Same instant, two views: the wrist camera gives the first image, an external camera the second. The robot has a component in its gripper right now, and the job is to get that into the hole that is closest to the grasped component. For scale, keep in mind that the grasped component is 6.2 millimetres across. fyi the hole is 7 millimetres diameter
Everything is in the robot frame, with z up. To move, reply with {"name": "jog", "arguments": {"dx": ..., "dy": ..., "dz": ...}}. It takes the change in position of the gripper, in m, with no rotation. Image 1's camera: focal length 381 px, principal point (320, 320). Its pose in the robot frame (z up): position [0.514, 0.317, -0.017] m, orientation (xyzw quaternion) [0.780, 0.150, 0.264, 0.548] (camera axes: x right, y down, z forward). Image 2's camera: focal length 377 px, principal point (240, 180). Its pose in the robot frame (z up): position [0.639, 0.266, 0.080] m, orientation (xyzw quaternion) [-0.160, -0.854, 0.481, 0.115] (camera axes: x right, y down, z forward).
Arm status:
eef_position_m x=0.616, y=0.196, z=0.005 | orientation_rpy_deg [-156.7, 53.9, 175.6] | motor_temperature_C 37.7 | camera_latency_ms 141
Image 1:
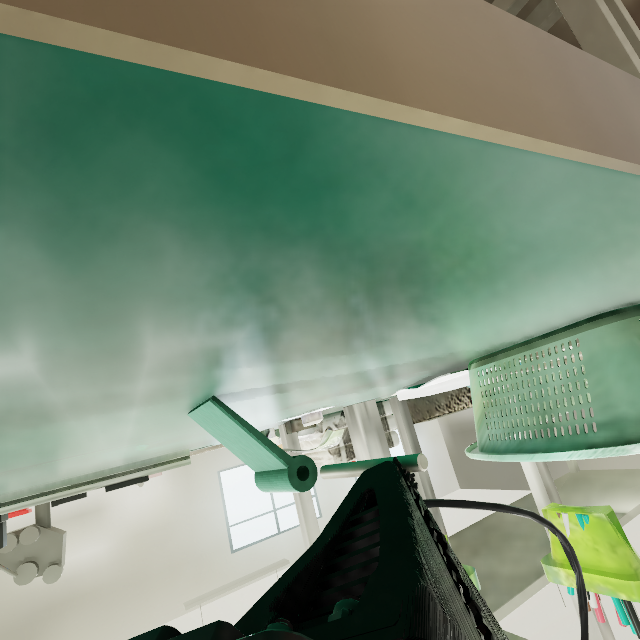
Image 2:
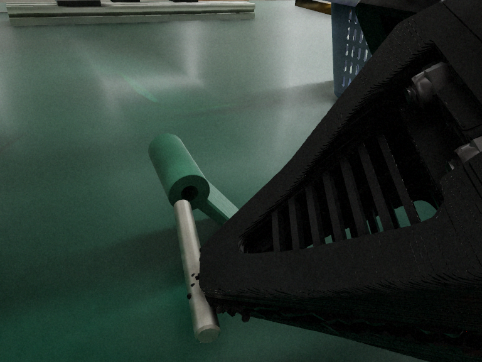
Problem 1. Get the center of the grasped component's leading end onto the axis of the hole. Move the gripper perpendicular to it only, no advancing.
{"name": "jog", "arguments": {"dx": -0.005, "dy": 0.000, "dz": -0.002}}
